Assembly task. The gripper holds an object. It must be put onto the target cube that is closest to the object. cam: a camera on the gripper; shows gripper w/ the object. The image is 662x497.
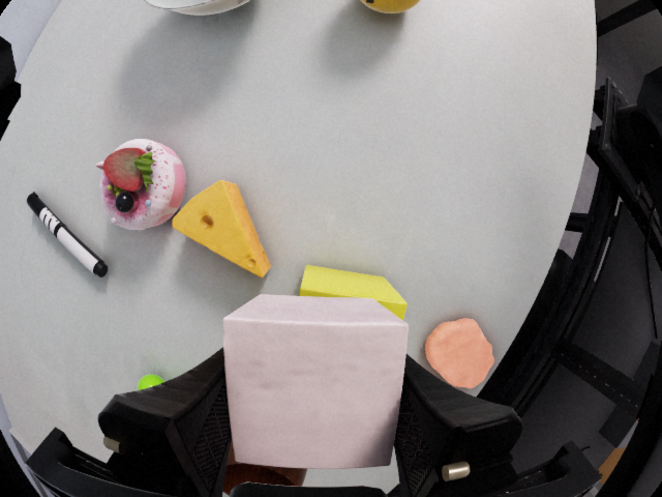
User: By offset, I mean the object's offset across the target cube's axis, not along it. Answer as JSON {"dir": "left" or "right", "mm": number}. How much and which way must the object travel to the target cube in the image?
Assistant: {"dir": "right", "mm": 17}

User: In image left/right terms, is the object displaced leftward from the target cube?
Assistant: Yes

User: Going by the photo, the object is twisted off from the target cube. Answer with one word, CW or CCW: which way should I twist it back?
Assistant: CW

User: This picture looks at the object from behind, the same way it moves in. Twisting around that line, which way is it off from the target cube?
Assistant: Counterclockwise.

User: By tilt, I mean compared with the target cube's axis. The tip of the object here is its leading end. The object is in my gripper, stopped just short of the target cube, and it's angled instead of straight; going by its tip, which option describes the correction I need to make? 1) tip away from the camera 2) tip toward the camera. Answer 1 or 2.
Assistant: 2

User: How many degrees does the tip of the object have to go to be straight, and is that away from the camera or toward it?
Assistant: 10°, toward the camera

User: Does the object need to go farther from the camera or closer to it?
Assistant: Farther from the camera, by 2 mm.

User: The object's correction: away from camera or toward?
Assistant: Away from the camera.
